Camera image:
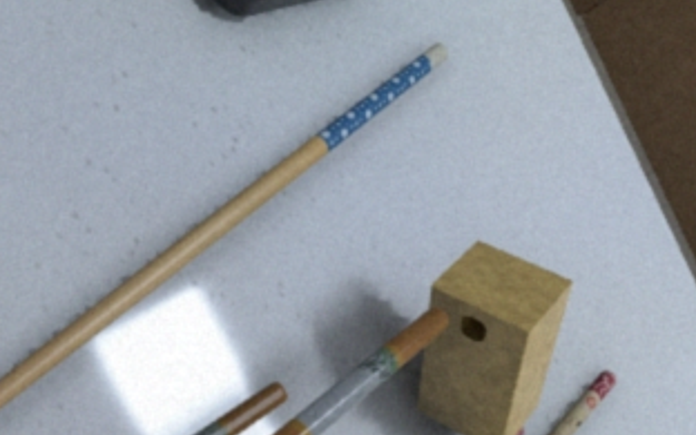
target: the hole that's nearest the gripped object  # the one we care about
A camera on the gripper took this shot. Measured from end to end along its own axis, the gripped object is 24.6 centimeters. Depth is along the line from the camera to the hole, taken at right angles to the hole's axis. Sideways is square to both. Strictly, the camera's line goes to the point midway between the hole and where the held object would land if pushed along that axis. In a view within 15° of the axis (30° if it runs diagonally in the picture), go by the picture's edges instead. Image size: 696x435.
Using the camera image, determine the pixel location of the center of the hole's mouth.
(473, 329)
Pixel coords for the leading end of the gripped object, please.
(439, 316)
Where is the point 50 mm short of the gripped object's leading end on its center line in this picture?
(318, 416)
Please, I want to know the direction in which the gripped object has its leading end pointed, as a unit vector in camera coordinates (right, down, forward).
[0.66, -0.49, 0.57]
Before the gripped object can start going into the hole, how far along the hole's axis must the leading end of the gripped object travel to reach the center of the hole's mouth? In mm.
6.7 mm
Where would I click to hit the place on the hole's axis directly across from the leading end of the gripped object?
(461, 342)
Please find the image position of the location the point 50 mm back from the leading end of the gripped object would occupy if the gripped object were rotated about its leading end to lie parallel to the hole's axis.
(328, 428)
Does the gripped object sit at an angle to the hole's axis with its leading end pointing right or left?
right
